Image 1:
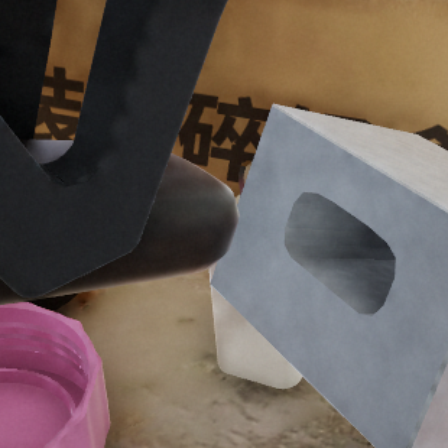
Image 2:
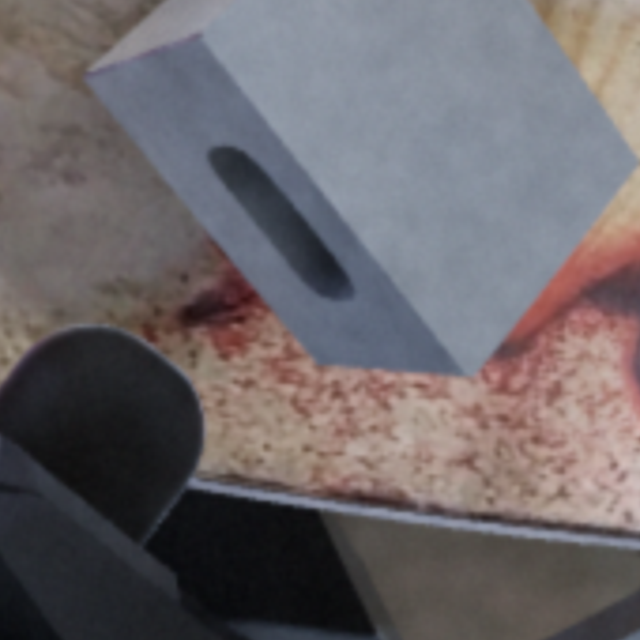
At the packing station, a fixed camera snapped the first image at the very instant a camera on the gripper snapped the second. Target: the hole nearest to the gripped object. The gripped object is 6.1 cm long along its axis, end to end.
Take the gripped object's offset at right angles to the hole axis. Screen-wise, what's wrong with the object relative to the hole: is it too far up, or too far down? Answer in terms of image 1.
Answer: It's too far up on the screen.
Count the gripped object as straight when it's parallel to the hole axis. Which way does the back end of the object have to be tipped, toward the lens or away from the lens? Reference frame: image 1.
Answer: Away from the lens
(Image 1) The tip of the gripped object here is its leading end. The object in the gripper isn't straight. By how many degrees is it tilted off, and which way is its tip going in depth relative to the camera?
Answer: 7.7°, tip away from the camera
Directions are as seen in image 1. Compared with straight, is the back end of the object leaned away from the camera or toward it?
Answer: Toward the camera
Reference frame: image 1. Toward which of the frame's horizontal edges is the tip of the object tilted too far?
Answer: Toward the top edge
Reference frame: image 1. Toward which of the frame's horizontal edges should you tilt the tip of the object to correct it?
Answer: Toward the bottom edge
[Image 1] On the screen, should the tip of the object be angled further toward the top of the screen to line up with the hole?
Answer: No
